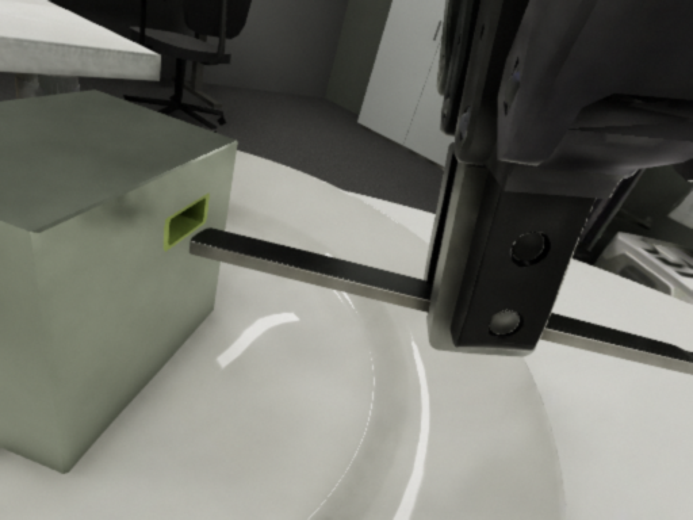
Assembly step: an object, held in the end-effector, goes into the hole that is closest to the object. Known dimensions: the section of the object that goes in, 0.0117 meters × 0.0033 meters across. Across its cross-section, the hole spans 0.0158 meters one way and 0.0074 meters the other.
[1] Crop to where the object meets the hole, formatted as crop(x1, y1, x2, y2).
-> crop(20, 60, 360, 400)
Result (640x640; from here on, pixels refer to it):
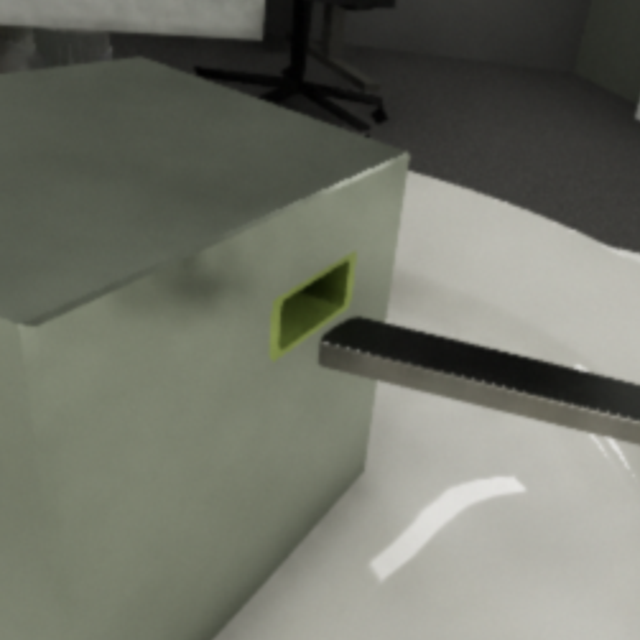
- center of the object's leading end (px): (333, 338)

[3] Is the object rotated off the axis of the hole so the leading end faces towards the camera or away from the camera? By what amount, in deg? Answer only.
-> towards, 3 degrees

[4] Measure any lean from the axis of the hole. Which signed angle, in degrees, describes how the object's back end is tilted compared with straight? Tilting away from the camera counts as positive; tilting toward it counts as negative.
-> +3°
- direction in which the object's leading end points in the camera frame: [-0.97, -0.24, -0.01]
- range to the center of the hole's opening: 10.7 cm
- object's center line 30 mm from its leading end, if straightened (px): (572, 427)

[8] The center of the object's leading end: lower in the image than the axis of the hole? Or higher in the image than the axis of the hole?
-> lower

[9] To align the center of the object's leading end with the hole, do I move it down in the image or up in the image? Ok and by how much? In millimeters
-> up, 3.2 mm
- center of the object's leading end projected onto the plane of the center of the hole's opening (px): (272, 315)

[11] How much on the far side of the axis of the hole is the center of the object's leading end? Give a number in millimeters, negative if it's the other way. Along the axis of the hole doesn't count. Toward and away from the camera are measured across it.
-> -9.3

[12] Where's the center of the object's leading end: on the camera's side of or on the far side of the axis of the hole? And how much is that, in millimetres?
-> camera's side, 9.3 mm

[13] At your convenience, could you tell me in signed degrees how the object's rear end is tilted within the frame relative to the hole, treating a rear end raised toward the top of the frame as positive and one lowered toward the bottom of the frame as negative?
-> +6°

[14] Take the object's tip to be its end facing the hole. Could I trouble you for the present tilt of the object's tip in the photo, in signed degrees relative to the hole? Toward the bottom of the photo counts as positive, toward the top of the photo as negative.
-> +6°
